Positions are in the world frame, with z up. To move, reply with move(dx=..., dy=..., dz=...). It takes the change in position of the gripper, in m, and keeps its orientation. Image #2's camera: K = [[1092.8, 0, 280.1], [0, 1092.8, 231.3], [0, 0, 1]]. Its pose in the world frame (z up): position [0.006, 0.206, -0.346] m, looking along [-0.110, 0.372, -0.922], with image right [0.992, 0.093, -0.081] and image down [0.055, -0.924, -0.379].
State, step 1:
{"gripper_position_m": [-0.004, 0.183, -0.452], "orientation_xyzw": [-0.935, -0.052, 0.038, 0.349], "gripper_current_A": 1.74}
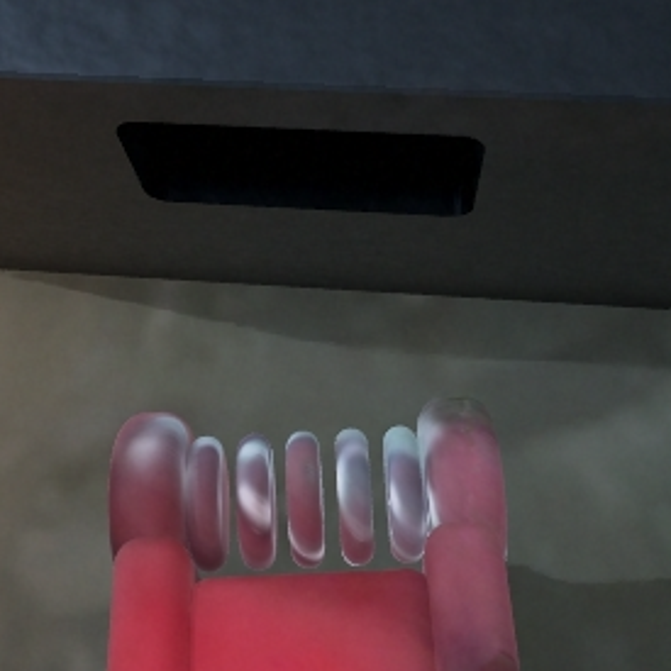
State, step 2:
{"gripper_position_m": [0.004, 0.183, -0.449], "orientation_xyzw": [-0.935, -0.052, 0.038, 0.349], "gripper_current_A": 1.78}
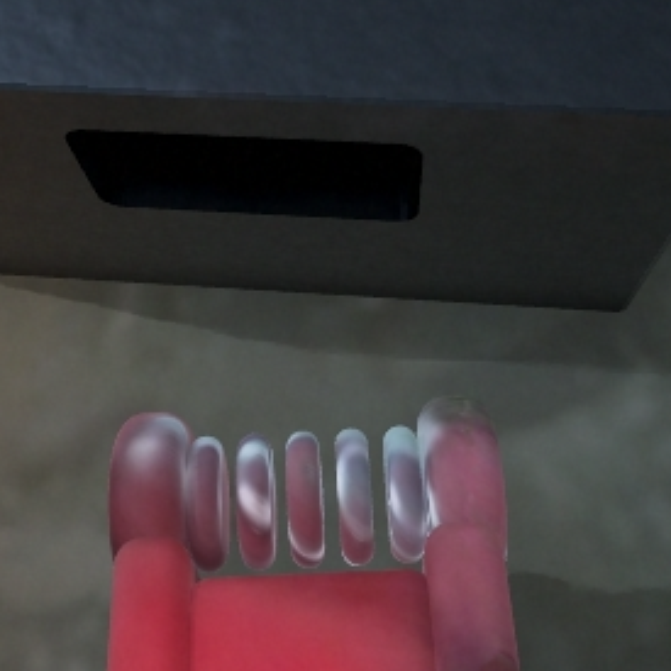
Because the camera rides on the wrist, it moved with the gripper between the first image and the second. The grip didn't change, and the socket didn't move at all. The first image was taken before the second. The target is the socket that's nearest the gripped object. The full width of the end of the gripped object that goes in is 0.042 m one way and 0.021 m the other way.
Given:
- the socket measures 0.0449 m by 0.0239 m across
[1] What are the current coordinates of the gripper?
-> [0.004, 0.183, -0.449]
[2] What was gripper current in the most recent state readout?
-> 1.78 A
